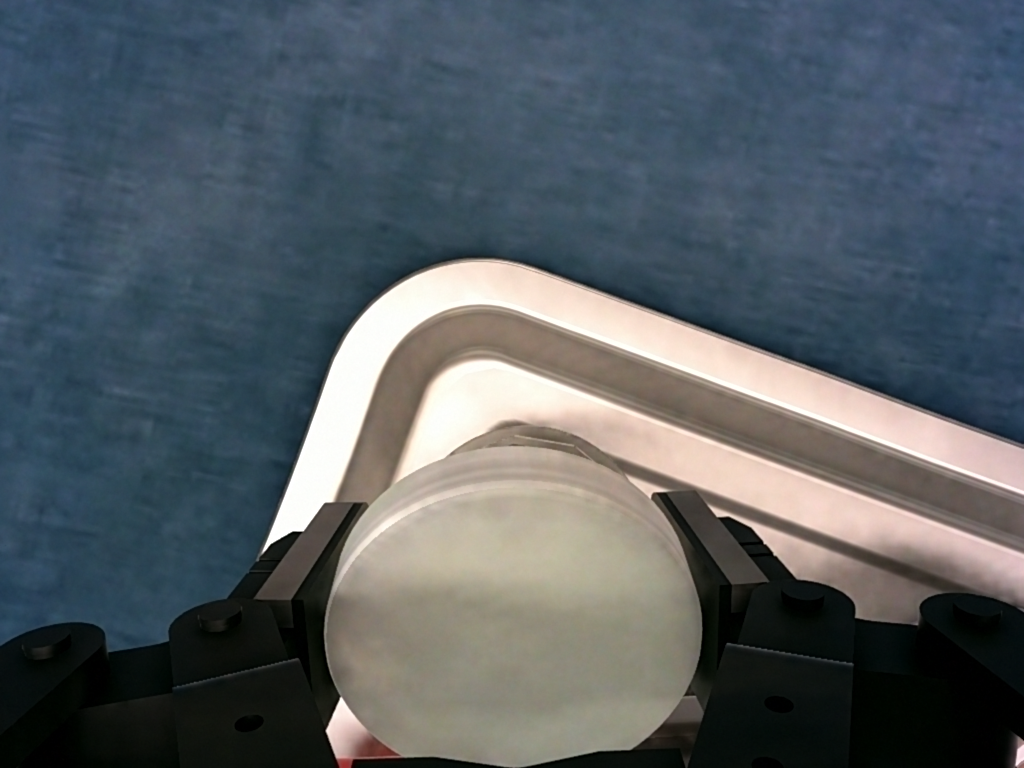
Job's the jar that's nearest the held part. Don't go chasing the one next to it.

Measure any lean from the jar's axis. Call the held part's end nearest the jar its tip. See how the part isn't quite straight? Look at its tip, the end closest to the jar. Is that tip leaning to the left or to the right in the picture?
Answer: Left

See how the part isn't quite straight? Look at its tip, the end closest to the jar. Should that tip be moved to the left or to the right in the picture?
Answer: Right

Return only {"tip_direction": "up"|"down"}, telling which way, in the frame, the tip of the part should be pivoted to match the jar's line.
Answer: {"tip_direction": "down"}
